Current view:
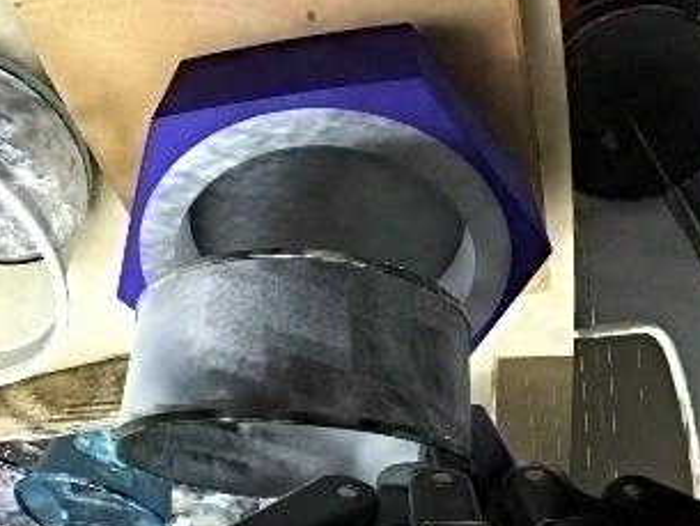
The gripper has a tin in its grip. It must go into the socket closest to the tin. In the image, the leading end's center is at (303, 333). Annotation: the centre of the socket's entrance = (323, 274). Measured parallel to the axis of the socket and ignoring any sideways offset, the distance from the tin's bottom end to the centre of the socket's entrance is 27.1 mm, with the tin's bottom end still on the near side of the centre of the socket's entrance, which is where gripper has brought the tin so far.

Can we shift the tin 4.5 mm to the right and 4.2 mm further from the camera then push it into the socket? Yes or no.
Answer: No. Swing the tin's tail end 18° nearer to the camera, pivoting on its leading end. Then make that move, and guide it straight in.
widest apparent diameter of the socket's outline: 300 px
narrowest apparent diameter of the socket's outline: 223 px
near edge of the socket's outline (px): (334, 144)
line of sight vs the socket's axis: 42°
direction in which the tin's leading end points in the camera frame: [0.06, -0.92, 0.39]
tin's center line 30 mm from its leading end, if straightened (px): (295, 432)
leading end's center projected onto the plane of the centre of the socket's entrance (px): (308, 262)
